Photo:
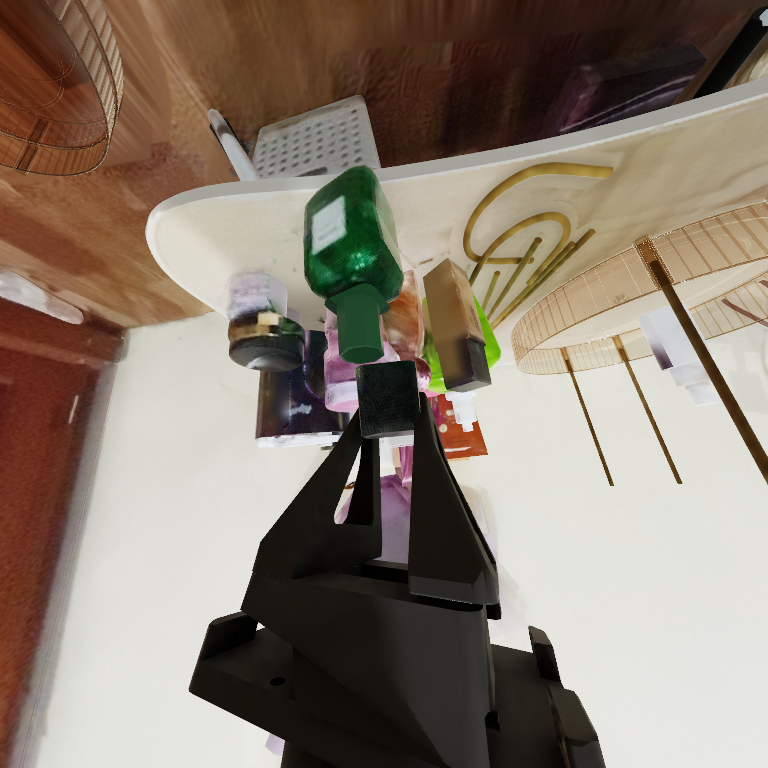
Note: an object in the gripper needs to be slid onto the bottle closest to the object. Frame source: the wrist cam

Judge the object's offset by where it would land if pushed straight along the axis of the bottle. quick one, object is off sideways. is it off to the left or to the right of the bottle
to the right
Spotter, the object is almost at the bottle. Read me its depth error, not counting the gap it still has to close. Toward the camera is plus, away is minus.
-4 mm
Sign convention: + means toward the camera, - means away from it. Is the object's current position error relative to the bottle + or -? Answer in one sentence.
The error is -.
